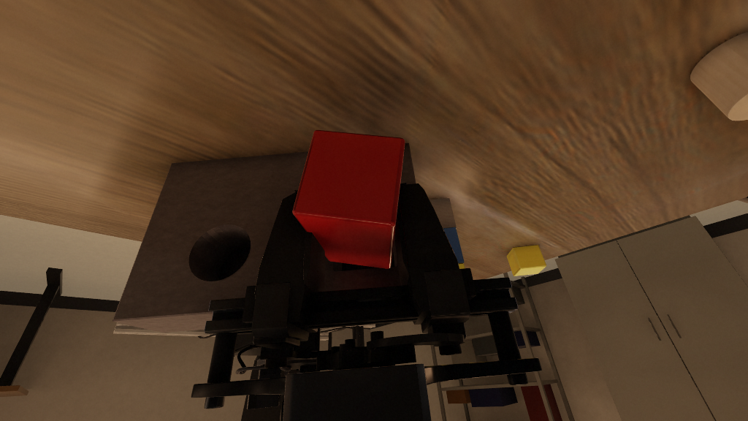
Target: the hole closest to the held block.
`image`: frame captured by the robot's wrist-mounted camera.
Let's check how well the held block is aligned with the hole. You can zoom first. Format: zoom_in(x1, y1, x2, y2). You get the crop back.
zoom_in(250, 90, 460, 300)
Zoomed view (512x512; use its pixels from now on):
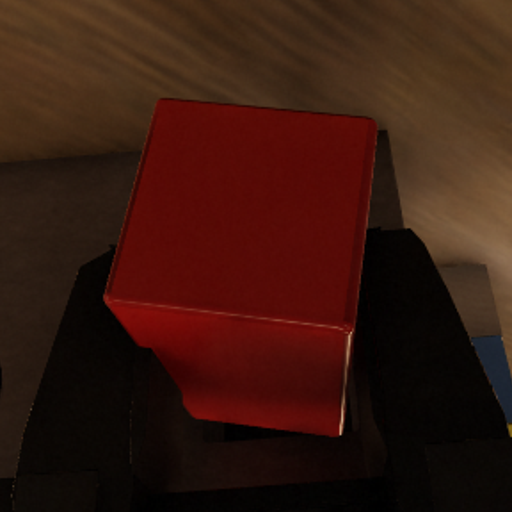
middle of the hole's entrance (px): (277, 365)
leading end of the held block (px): (276, 354)
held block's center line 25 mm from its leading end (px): (267, 309)
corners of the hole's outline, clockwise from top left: (203, 306), (344, 294), (360, 430), (203, 443)
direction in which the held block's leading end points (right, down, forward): [0.03, 0.39, 0.92]
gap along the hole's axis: 6 mm
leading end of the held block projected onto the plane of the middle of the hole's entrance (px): (279, 367)
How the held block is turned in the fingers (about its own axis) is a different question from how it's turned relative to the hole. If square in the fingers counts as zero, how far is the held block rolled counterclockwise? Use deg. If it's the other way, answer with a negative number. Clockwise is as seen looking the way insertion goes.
-12
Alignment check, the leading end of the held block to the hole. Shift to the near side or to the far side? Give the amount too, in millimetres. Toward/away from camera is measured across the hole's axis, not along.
far side, 1 mm
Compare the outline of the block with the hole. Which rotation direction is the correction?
Counterclockwise
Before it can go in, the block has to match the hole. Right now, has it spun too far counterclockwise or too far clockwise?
clockwise
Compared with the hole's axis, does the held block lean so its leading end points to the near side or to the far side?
far side
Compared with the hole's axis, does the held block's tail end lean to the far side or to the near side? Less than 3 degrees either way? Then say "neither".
near side
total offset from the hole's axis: 1 mm
